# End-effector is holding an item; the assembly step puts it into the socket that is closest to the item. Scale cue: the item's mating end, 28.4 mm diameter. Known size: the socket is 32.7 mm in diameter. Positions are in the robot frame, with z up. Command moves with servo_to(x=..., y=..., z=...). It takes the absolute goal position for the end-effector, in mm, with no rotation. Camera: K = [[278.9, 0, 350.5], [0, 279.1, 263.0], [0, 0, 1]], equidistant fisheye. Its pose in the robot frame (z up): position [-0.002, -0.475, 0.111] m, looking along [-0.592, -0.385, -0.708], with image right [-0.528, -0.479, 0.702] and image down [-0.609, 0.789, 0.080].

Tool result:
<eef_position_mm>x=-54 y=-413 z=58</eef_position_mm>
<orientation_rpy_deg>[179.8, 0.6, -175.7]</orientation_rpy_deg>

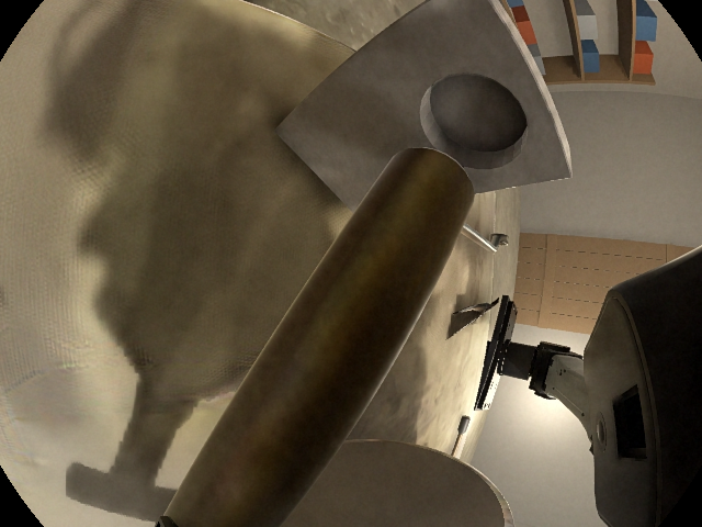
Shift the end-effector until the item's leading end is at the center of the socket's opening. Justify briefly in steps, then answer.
Now at x=-54 y=-413 z=58
Move by x=11 y=-10 z=15
x: -54 + 11 = -43
y: -413 - 10 = -423
z: 58 + 15 = 73
Answer: servo_to(x=-43, y=-423, z=73)
